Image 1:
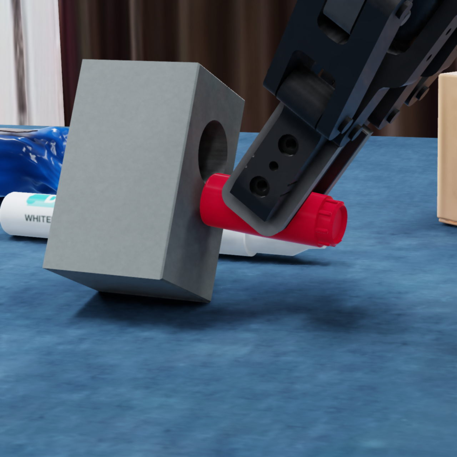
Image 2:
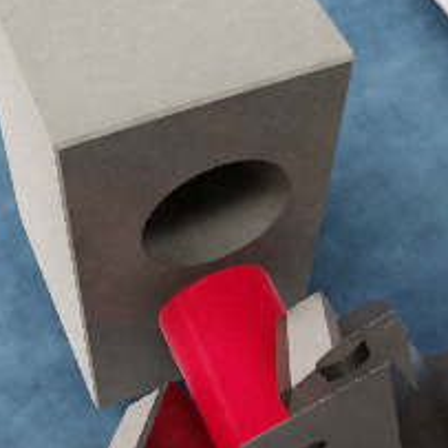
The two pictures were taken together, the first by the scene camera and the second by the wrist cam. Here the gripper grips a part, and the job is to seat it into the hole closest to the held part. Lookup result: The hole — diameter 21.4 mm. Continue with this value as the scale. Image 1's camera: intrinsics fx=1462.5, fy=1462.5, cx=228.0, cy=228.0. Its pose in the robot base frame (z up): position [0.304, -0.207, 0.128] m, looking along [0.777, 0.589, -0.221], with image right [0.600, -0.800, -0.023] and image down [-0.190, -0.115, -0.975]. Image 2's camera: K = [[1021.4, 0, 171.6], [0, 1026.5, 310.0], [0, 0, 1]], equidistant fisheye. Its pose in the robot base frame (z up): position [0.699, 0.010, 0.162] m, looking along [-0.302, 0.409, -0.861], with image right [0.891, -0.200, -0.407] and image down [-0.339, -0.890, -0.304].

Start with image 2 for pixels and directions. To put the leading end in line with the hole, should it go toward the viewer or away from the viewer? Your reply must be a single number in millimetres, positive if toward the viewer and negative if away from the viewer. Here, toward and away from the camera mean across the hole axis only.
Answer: 14.2
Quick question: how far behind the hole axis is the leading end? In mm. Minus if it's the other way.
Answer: 14.2
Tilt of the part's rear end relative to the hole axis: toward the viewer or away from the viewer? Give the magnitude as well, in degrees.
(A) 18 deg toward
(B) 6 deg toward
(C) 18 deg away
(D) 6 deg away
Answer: D
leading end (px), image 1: [211, 199]
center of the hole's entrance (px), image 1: [213, 153]
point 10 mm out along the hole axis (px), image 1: [241, 155]
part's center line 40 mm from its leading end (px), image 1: [328, 222]
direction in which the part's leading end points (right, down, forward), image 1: [-0.89, -0.19, 0.41]
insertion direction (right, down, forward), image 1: [-0.90, -0.07, 0.42]
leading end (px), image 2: [212, 297]
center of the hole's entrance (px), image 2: [217, 215]
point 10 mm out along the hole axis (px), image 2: [248, 276]
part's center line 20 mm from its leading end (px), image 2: [273, 421]
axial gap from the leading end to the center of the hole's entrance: 3.1 mm
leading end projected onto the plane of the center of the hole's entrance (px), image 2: [204, 280]
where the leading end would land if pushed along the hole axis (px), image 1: [203, 198]
